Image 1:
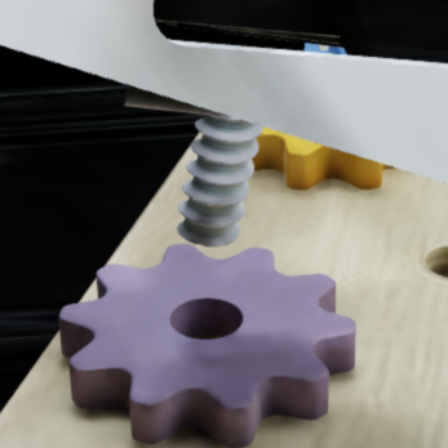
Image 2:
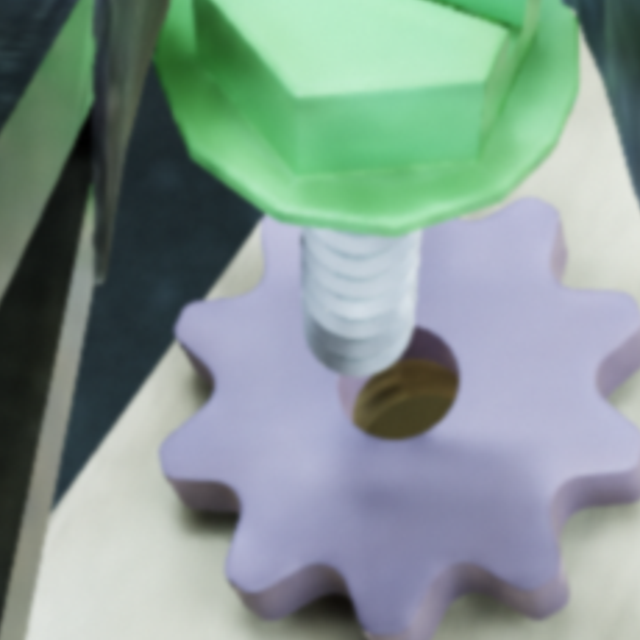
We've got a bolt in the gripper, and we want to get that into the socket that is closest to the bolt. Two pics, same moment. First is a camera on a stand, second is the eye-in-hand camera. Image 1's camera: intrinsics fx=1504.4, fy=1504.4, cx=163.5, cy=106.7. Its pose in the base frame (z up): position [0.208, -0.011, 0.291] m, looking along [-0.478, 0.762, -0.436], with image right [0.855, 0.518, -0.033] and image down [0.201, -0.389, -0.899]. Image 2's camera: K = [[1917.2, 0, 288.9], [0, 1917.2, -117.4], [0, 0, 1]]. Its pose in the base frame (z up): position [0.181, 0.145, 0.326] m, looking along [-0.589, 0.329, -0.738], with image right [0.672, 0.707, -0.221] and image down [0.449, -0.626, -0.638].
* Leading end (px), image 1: (207, 234)
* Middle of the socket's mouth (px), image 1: (206, 317)
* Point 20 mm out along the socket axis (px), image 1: (203, 223)
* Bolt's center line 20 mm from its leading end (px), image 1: (229, 132)
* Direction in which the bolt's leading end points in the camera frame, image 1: [-0.17, 0.90, 0.40]
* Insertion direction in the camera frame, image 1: [0.03, 0.90, 0.44]
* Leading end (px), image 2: (357, 328)
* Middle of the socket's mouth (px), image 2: (398, 380)
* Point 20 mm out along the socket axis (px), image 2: (362, 291)
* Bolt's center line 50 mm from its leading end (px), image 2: (368, 37)
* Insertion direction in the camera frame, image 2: [0.22, 0.64, 0.74]
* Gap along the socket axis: 19.9 mm
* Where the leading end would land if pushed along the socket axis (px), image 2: (394, 415)
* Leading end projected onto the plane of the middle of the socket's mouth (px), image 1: (209, 330)
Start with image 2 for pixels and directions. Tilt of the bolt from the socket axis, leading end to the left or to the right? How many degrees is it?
Left, 11°
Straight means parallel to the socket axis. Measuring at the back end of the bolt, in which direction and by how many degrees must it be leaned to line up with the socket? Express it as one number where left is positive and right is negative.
+11°
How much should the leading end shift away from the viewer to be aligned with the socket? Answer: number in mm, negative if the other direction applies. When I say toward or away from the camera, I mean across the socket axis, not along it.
3.6
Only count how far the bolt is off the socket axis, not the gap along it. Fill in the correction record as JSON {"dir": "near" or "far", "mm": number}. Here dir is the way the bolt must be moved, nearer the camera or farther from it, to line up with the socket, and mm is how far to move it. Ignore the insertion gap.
{"dir": "far", "mm": 3.6}
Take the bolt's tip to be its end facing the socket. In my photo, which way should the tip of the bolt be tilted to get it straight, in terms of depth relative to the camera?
Toward the camera
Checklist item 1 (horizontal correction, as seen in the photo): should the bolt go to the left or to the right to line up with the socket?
Right
